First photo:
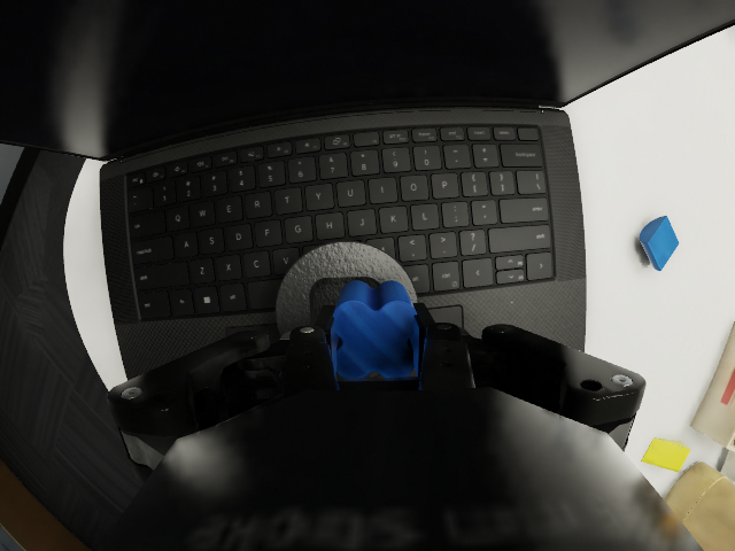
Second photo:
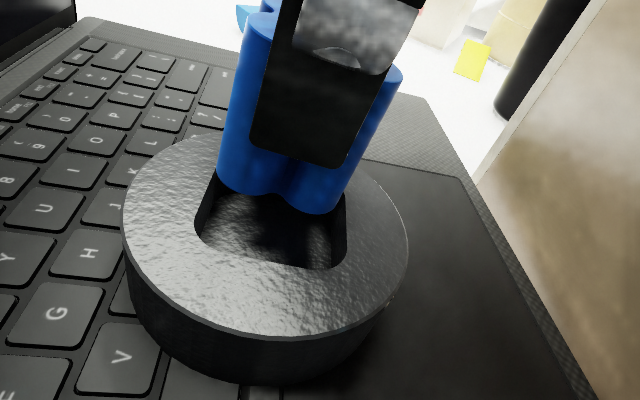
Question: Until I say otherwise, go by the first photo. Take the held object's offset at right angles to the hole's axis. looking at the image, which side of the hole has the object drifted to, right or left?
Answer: right

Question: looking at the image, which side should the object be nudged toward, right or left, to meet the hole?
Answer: left

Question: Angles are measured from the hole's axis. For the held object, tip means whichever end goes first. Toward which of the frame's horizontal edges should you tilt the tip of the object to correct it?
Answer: Toward the bottom edge

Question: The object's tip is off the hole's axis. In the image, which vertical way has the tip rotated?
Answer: Up

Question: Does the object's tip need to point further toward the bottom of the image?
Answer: Yes

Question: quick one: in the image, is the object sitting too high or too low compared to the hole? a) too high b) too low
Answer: a

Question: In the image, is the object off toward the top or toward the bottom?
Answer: Top
